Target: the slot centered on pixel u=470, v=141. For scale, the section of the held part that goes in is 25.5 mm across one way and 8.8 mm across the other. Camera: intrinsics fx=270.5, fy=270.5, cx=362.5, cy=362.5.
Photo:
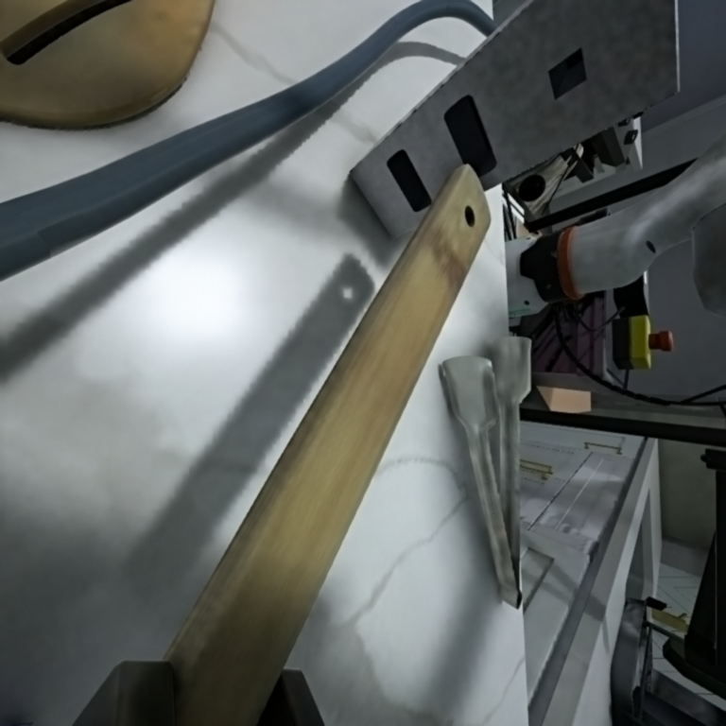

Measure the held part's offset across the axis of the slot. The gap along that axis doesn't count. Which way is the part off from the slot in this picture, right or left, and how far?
Right, 11.4 mm

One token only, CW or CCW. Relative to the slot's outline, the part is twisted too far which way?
CW

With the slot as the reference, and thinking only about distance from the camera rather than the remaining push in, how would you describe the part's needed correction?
Closer to the camera
